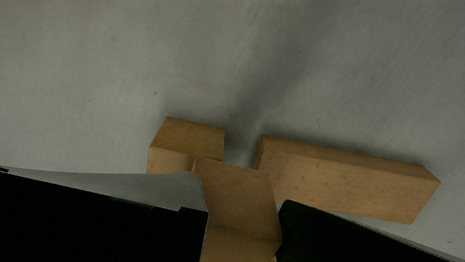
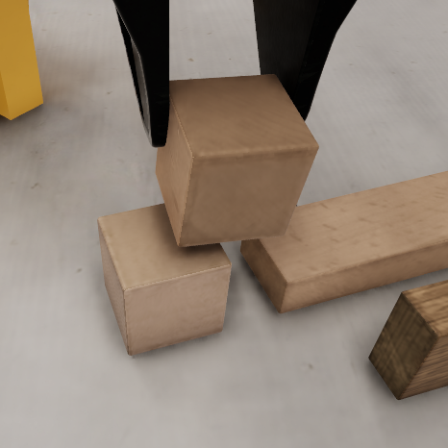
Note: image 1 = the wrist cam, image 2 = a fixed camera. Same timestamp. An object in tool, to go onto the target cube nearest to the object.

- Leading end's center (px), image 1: [222, 190]
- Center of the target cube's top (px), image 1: [180, 182]
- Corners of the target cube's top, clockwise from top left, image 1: [147, 146], [222, 160], [209, 214], [142, 202]
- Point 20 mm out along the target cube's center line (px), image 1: [170, 218]
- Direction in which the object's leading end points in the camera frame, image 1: [-0.02, -0.55, 0.83]
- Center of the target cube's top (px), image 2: [161, 238]
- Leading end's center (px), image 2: [217, 203]
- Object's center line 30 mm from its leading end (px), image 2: [238, 111]
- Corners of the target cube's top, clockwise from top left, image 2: [95, 215], [194, 194], [233, 263], [122, 290]
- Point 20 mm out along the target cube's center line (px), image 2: [161, 180]
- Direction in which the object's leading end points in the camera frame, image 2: [-0.05, 0.61, 0.79]
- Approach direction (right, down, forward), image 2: [0.03, 0.67, 0.74]
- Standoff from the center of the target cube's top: 4.7 mm
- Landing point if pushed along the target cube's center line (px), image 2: [215, 216]
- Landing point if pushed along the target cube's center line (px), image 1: [223, 183]

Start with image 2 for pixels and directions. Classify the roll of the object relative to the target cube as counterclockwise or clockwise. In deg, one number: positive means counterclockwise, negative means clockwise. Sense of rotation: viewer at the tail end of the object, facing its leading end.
-5

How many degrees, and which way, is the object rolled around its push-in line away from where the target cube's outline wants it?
5° clockwise.

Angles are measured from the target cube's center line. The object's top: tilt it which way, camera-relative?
Away from the camera.

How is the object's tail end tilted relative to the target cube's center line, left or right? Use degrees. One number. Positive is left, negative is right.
-5

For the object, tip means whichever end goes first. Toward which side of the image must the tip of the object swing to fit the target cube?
Right

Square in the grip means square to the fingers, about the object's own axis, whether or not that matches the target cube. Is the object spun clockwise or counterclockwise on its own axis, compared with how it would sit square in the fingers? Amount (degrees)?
Clockwise, 1°

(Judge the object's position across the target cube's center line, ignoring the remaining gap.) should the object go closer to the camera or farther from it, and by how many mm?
closer to the camera, 10.3 mm
